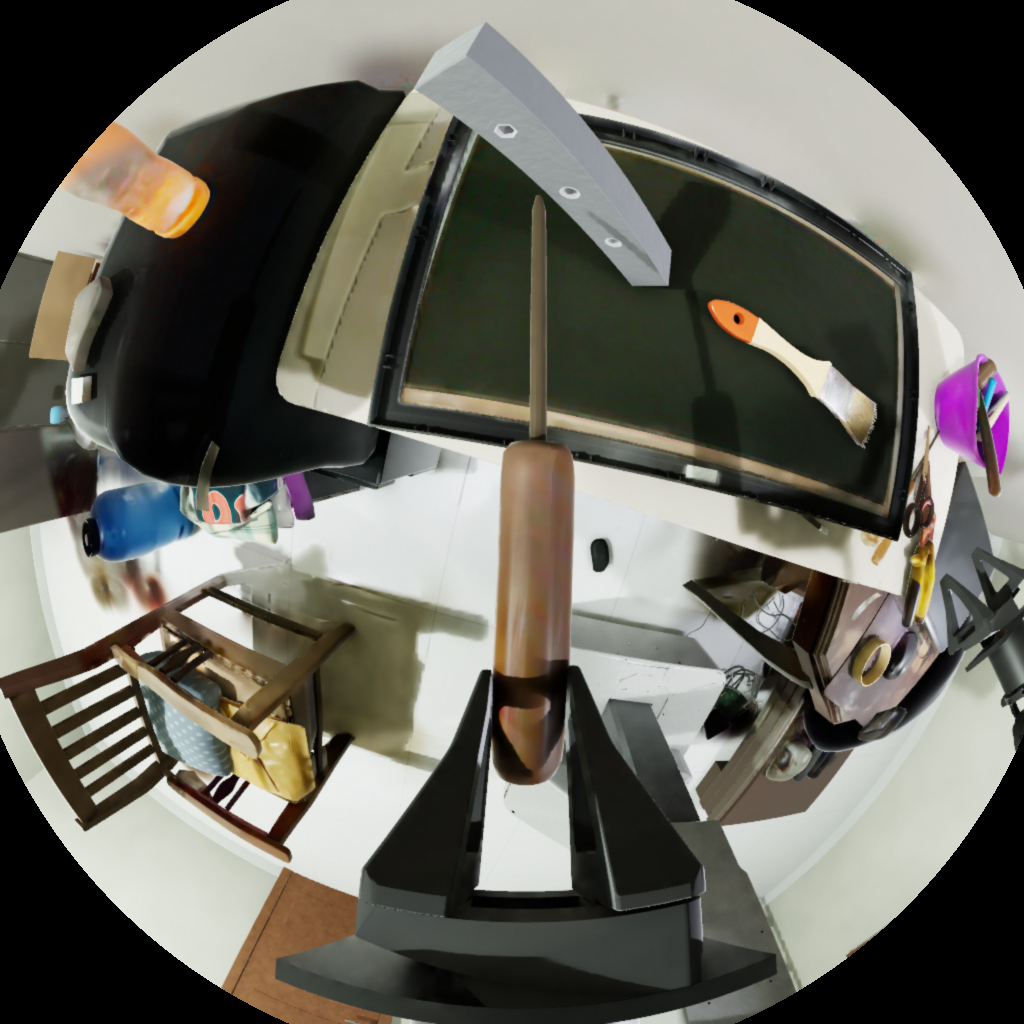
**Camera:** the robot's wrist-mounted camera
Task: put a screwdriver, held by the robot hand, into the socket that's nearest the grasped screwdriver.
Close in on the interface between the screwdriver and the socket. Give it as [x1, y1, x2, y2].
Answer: [470, 110, 610, 250]
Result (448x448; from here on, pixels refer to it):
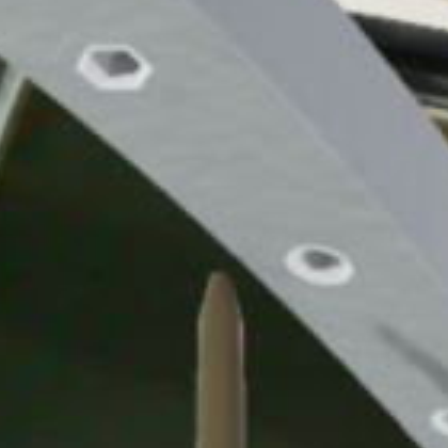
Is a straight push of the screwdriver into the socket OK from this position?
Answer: Not yet. Swing the screwdriver's back end 8.7° left and 9.6° away from the camera, pivoting on its leading end. Shift the screwdriver 13 mm right and 9 mm away from the camera. Then guide it straight in.
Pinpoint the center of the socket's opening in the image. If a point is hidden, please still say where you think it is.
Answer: (319, 265)
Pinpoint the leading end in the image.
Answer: (220, 277)
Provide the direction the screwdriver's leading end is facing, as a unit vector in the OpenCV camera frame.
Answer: [0.03, -1.00, -0.01]
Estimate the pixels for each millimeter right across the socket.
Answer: 7.3
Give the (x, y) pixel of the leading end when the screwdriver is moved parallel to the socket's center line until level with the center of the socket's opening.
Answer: (235, 210)
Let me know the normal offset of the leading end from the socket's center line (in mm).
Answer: 16 mm
